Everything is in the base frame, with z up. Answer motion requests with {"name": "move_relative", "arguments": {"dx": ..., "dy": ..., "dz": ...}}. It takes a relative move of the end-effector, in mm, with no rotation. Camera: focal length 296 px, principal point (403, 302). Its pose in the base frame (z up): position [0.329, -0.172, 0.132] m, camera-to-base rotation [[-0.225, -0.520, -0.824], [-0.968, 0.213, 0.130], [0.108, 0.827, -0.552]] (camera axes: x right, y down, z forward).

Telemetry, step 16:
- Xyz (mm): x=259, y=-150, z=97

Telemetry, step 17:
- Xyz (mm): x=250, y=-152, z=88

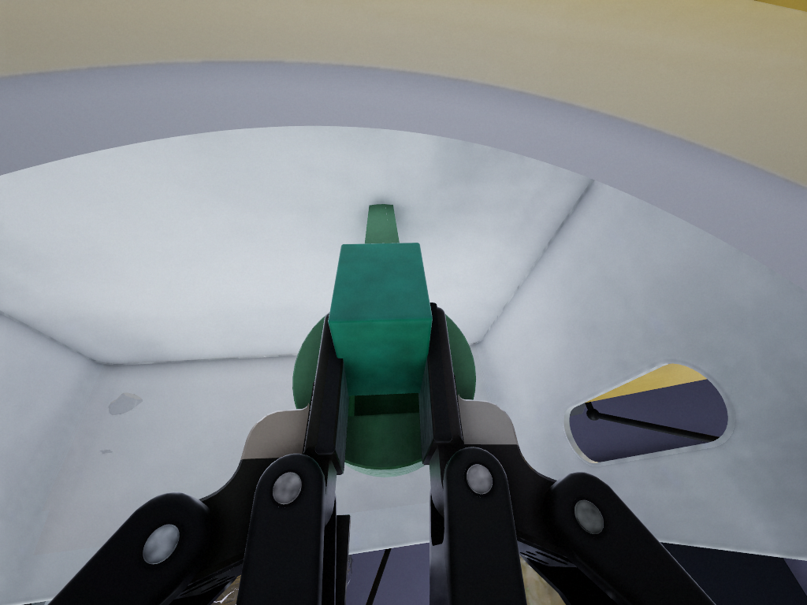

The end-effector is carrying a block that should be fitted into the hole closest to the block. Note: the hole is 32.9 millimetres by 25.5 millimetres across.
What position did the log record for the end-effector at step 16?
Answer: x=259, y=-150, z=97
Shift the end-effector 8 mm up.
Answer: {"name": "move_relative", "arguments": {"dx": 0, "dy": 0, "dz": 8}}
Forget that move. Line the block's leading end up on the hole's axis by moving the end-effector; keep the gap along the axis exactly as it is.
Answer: {"name": "move_relative", "arguments": {"dx": 0, "dy": 0, "dz": 1}}
